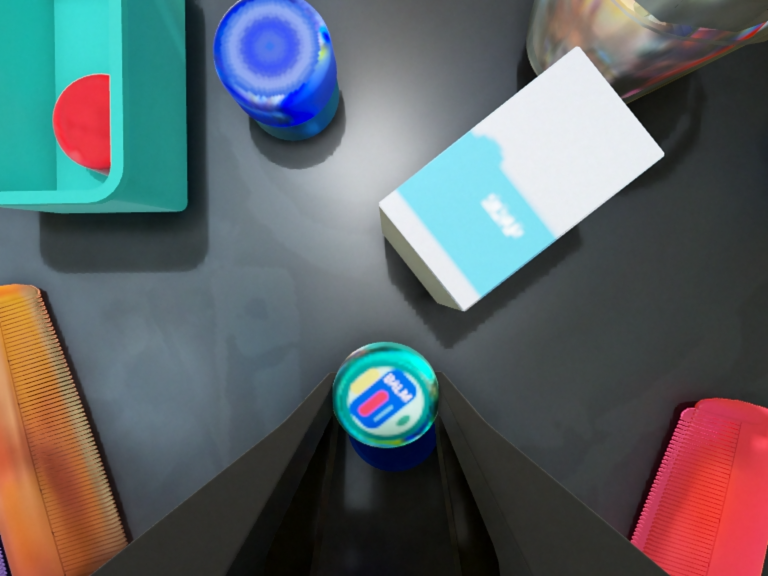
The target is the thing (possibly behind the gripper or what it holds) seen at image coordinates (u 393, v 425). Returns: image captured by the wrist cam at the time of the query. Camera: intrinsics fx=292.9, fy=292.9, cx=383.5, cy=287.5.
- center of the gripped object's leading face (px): [385, 391]
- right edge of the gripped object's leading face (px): [438, 391]
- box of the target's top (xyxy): [347, 378, 440, 471]
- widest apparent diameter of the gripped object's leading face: 104 px
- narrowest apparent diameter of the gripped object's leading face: 94 px
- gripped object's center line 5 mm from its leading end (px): [385, 399]
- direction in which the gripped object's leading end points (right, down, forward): [0.02, -0.19, 0.98]
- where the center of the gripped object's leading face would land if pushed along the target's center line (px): [385, 384]
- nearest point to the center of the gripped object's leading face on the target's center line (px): [393, 434]
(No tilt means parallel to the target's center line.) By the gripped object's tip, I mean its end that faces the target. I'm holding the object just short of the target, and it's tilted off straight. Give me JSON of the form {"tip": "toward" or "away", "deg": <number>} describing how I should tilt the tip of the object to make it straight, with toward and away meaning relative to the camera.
{"tip": "away", "deg": 11}
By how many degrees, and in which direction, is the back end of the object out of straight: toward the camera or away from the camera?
11°, away from the camera
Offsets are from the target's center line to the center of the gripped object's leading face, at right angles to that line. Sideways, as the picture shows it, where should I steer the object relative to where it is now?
Further right
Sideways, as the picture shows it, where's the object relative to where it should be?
Too far left
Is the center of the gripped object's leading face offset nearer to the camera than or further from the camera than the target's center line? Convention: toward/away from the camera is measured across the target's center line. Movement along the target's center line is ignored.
nearer
